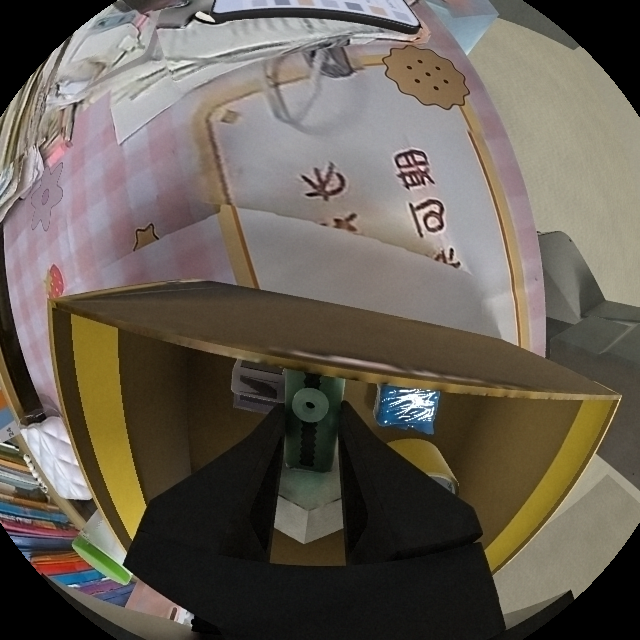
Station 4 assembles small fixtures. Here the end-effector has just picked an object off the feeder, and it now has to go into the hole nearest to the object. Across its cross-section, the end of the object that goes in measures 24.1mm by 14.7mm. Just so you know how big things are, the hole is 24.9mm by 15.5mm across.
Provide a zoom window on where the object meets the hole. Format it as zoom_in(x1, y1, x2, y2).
zoom_in(220, 340, 390, 510)
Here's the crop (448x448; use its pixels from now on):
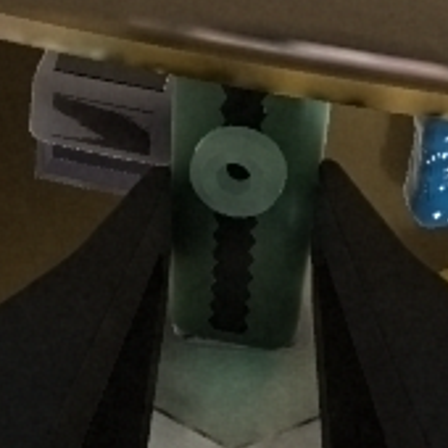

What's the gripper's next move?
Twist the object 11 degrees counterclockwise, as seen from its rear end. Move the object 2.9 mm farther from the camera. Then slide it straight in.

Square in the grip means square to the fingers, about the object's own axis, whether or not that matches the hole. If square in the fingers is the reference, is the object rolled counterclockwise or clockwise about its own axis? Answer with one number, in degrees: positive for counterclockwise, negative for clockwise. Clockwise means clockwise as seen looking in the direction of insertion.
-11
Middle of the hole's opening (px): (238, 320)
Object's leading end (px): (235, 328)
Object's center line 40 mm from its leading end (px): (249, 150)
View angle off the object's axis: 48 degrees

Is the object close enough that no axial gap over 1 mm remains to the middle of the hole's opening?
Yes
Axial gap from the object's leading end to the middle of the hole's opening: 0.3 mm
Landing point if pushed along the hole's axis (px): (234, 329)
